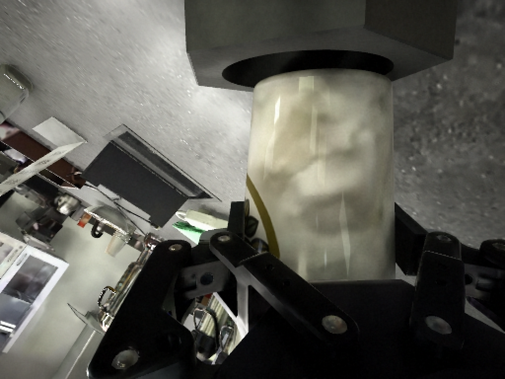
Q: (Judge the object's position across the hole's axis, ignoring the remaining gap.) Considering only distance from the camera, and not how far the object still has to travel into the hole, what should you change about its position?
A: Move it closer to the camera
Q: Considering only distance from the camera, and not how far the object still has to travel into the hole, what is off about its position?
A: It is too far from the camera
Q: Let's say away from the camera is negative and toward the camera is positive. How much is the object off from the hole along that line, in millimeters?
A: -10 mm
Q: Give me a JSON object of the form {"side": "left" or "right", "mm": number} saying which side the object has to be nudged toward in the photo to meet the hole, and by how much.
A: {"side": "left", "mm": 8}
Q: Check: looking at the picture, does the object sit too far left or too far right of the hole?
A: Too far right
